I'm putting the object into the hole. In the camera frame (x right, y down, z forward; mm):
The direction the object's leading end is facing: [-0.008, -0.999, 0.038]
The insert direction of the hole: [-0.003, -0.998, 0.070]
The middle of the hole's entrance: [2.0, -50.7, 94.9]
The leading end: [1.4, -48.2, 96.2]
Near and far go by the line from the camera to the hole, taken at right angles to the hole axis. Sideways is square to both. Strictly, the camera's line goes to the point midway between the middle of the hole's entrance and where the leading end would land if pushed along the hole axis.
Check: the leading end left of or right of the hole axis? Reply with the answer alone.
Left
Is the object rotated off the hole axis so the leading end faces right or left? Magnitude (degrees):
0°
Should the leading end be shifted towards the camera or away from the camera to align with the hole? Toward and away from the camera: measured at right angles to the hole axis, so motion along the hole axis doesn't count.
Towards
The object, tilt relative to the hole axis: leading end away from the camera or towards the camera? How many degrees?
2° towards
